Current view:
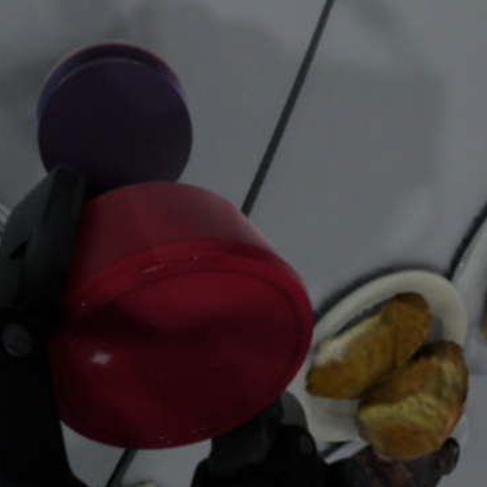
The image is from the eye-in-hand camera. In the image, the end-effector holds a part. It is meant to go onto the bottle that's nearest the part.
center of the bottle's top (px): [115, 139]
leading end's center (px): [150, 285]
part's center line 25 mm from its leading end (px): [183, 362]
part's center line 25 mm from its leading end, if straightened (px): [166, 355]
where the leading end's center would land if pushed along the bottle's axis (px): [136, 224]
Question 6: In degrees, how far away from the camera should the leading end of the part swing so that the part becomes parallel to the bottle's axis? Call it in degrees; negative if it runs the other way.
6
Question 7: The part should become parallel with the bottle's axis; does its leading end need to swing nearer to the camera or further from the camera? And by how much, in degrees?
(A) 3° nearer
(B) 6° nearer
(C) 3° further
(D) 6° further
D
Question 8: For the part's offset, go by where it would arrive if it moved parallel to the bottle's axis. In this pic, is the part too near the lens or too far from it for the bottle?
Too far
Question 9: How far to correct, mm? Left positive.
1 mm
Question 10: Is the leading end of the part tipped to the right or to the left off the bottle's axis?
left
